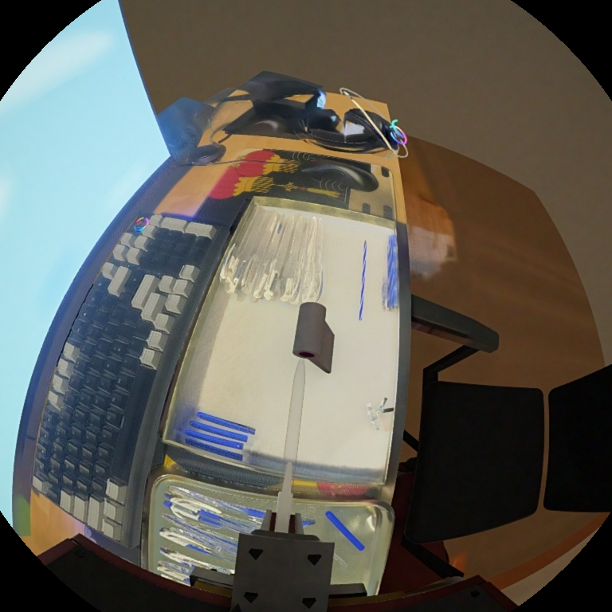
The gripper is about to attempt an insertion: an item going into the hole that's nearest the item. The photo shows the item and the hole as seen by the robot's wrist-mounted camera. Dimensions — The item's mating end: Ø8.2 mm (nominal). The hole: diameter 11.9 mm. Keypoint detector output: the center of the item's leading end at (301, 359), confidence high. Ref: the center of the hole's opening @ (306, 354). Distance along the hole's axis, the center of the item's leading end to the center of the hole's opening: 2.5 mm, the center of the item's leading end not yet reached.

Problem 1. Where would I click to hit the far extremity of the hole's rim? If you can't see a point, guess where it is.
(306, 357)

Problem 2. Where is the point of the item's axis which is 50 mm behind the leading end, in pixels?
(294, 421)

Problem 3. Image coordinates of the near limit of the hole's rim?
(307, 352)

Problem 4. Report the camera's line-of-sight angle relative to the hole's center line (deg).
73°

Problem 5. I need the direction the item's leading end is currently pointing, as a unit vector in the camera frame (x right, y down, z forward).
[0.10, -0.77, 0.63]

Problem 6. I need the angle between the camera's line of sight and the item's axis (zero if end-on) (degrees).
63°

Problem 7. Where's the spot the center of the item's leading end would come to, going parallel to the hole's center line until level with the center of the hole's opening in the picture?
(302, 356)

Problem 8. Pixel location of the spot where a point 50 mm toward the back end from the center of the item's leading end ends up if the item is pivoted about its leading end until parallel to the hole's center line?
(292, 423)

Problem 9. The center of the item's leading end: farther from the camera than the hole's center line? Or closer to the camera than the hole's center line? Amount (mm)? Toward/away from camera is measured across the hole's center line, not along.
Hard to tell from this view: somewhere between 1.0 mm farther and 12.0 mm farther. A closer look or another angle would help.

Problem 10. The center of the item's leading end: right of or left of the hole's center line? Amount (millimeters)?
left, 3.3 mm

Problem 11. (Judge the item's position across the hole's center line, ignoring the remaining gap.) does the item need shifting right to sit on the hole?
yes

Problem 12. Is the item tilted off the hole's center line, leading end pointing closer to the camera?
no
